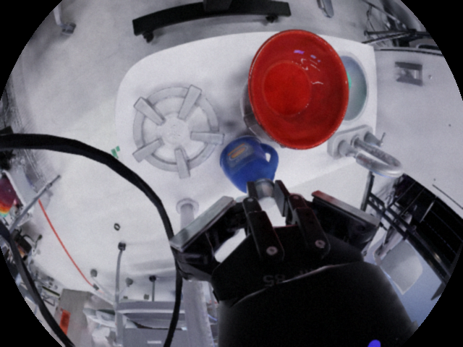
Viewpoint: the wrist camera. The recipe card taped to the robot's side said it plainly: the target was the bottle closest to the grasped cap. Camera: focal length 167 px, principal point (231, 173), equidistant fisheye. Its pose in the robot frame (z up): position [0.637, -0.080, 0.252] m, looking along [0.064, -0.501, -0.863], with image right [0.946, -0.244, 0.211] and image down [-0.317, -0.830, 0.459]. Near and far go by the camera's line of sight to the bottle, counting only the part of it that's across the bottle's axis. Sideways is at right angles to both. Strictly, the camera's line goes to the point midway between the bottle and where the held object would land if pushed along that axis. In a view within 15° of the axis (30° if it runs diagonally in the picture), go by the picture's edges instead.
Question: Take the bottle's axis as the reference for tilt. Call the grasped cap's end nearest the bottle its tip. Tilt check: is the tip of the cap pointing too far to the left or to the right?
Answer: right
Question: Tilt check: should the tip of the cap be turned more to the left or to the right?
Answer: left
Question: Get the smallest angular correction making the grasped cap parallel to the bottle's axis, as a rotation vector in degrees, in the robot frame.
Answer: [-6, 15, 0]
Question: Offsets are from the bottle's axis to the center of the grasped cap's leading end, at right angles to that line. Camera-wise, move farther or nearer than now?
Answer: Farther
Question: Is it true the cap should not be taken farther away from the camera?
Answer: No
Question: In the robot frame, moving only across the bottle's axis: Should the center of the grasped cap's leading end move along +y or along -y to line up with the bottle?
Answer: -y
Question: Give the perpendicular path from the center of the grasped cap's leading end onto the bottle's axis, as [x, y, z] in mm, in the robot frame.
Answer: [0.2, -2.3, 0.0]
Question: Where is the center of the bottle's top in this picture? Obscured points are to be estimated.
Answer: (259, 183)
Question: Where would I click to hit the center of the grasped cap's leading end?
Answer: (262, 187)
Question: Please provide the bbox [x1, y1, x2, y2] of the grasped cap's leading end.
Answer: [250, 177, 274, 195]
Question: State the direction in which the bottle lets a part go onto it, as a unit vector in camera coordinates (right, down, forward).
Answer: [-0.21, -0.46, 0.86]
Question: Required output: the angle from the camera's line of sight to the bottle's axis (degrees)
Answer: 38
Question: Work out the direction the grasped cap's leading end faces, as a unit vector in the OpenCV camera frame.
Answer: [0.01, -0.61, 0.79]
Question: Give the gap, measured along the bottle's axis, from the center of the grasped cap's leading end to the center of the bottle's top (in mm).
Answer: 11.4
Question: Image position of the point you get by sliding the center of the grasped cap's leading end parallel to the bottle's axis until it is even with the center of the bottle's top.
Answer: (259, 181)
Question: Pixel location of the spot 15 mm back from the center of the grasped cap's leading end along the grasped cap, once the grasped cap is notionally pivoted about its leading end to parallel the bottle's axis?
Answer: (268, 194)
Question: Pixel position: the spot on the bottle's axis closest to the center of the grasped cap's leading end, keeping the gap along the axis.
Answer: (263, 188)
